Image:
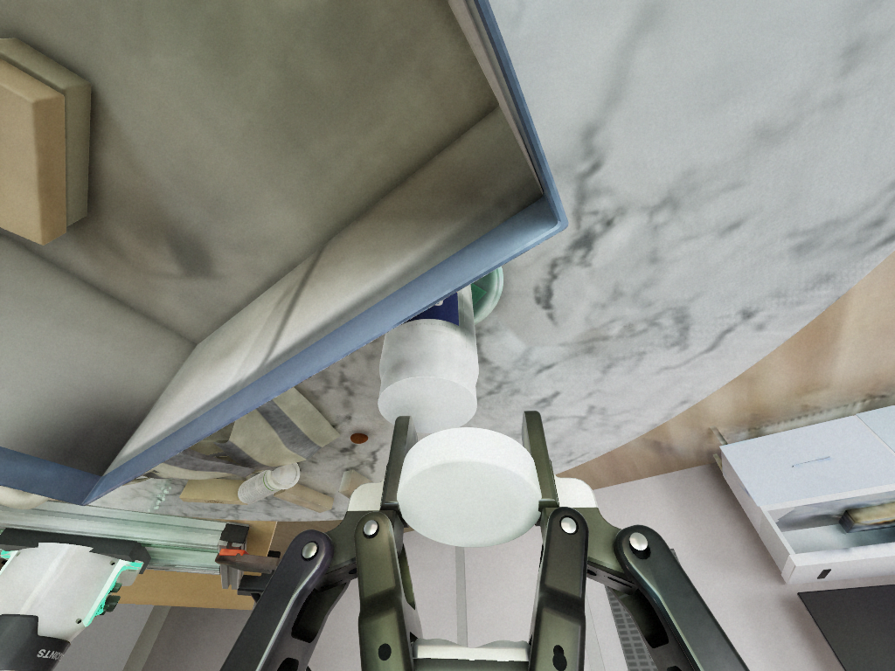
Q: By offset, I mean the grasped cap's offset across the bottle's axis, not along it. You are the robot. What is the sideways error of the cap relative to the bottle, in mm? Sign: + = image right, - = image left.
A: +16 mm
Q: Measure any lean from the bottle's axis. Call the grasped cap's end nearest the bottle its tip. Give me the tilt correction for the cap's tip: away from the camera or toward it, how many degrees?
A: Toward the camera, 14°
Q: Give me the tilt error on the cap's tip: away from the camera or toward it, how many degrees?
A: Away from the camera, 14°
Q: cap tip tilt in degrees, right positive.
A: 4
